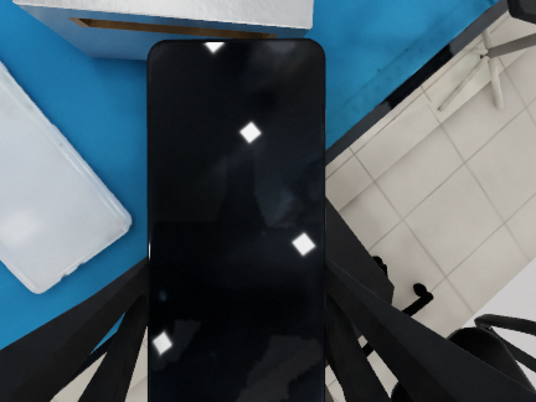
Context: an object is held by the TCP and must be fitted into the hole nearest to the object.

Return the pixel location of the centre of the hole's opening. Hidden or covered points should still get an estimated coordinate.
x=179, y=30
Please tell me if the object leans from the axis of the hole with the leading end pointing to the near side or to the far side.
Far side
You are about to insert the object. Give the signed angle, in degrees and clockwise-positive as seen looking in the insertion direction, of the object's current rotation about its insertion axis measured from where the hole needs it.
-8°
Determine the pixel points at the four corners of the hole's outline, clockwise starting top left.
x=79, y=18, x=269, y=33, x=265, y=40, x=89, y=26
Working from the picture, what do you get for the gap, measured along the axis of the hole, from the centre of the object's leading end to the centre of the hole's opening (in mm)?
4
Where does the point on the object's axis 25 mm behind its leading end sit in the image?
x=236, y=99
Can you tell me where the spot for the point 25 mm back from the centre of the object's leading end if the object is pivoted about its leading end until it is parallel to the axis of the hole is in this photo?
x=235, y=100
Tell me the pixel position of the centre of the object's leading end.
x=236, y=40
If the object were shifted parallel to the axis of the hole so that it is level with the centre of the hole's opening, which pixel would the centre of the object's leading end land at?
x=237, y=31
